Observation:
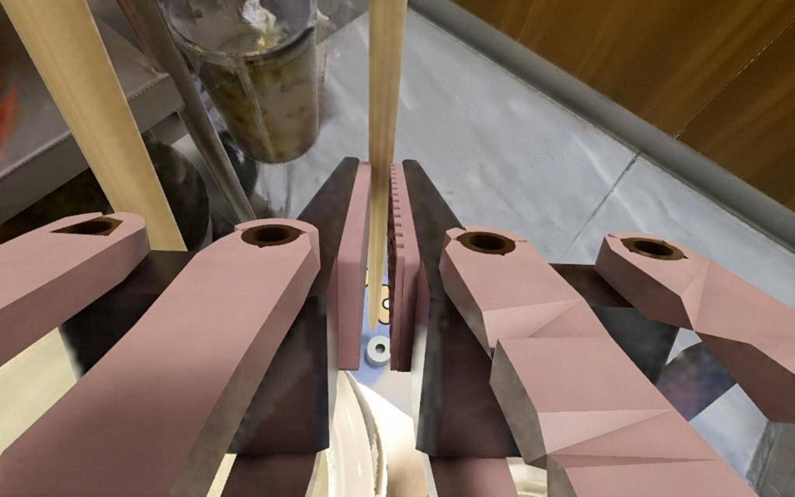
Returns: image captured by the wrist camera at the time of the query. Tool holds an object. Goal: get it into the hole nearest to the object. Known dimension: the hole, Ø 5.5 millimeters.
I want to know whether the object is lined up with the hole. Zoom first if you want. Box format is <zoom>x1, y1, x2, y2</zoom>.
<zoom>320, 270, 420, 370</zoom>
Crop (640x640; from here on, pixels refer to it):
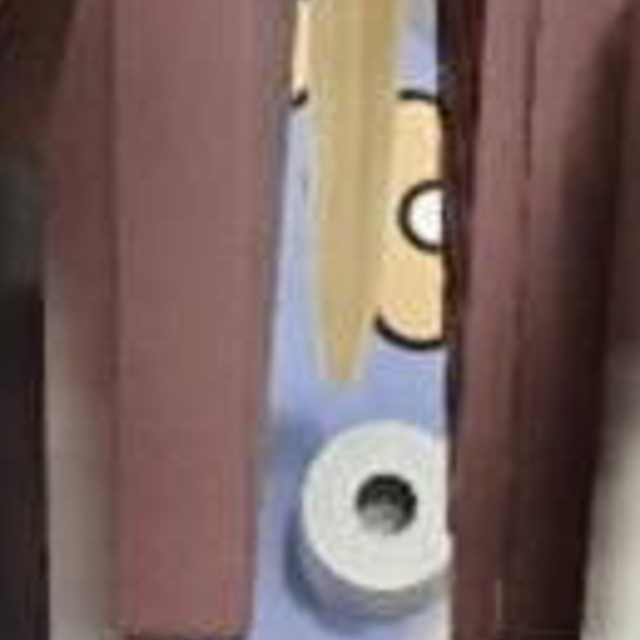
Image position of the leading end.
[340, 370]
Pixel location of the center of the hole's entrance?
[385, 504]
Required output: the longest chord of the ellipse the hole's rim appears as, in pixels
65 px
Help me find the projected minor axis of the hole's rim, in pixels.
62 px
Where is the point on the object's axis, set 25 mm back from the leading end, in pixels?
[344, 274]
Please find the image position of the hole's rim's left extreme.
[353, 504]
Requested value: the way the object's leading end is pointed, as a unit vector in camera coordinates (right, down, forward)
[-0.07, 0.47, 0.88]
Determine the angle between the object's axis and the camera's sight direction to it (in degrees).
17°
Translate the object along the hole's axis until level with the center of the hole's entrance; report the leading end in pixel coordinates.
[339, 389]
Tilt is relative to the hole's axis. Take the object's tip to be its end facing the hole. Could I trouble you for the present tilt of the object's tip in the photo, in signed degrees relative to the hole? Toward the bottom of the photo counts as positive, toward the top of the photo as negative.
+2°
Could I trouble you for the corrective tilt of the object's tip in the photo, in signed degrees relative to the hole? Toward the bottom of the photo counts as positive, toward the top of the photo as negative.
-2°
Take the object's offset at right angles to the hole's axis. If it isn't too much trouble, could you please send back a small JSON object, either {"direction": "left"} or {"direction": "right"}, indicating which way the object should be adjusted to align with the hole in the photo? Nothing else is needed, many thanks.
{"direction": "right"}
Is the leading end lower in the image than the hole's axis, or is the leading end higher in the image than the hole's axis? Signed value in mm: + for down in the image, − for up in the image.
-10
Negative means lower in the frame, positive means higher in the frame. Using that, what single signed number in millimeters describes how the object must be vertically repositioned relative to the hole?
-10 mm
